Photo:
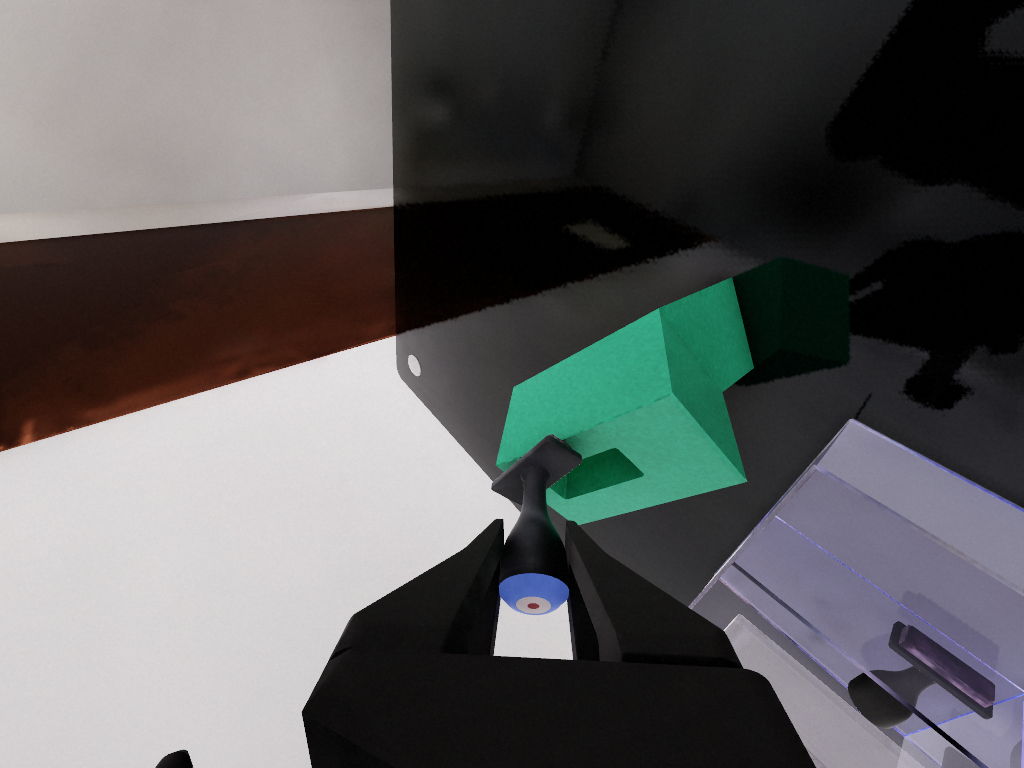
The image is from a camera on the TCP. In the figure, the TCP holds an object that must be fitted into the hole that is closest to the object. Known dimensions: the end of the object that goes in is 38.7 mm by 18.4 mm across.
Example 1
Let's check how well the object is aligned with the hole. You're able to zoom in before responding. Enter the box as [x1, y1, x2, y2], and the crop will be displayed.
[370, 330, 740, 700]
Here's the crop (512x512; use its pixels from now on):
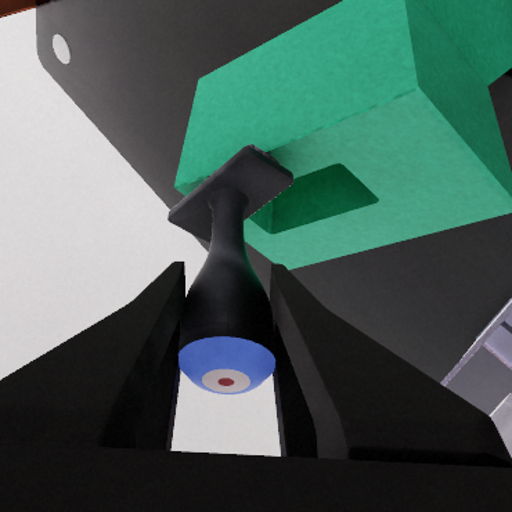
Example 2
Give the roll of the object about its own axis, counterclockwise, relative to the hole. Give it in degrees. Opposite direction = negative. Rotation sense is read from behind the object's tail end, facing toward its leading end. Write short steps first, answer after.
Across its leading end, its midline runs from x=212, y=171 to x=244, y=189
Matched to the hole, that would run from x=215, y=169 to x=241, y=191
So it's rolled about 11° counterclockwise
Final answer: 11
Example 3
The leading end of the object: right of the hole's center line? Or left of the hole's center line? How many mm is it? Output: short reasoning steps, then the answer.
Leading end at x=228, y=180, hole at x=302, y=202
Gap along the axis ≈ 3.9 mm
Pushed straight in, it lands at x=230, y=170
Its miss has a component of 74.6 px left
Scale that way ≈ 3.18 px/mm
Offset = 74.6 / 3.18 = 23.5 mm
Final answer: left, 23.5 mm
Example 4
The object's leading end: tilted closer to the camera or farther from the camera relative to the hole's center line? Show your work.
If it were straight, the object would be seen about 55° from end-on
It's seen about 47° from end-on
Its tail end leans 55 - 47 = 8° closer to the camera, so its leading end points farther from the camera
Final answer: farther
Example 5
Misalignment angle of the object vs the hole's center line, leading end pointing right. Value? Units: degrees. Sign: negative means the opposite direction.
-6
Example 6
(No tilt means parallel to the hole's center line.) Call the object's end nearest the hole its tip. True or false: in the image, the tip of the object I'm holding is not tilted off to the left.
False
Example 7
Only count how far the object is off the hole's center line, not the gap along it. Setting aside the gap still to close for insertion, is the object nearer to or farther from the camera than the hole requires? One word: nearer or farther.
nearer
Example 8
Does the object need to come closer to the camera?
No.
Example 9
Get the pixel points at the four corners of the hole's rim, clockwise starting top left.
x=228, y=202, x=340, y=161, x=381, y=201, x=270, y=235
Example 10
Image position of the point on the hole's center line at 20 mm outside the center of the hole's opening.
x=300, y=259
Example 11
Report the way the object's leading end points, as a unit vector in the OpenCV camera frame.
[0.06, -0.59, 0.80]
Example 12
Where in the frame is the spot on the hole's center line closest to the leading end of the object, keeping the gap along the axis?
x=301, y=212
